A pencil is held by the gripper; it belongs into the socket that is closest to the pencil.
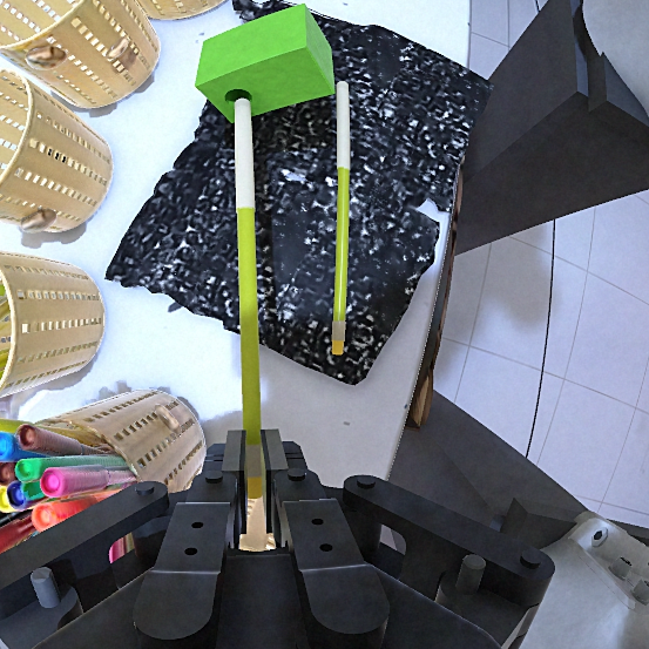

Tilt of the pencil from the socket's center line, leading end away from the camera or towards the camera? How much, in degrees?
2° towards
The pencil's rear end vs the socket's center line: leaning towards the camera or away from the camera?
Away
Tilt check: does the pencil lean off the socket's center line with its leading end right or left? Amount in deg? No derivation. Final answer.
5° left
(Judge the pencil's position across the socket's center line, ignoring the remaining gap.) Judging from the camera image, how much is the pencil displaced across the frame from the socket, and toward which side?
2.0 mm toward the right
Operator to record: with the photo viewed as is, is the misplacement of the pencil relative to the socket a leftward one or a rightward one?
Rightward
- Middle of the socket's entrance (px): (238, 98)
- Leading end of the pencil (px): (242, 101)
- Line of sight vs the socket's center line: 44°
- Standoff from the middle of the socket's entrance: 0.26 cm
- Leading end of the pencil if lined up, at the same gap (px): (238, 101)
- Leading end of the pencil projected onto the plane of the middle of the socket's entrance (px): (242, 98)
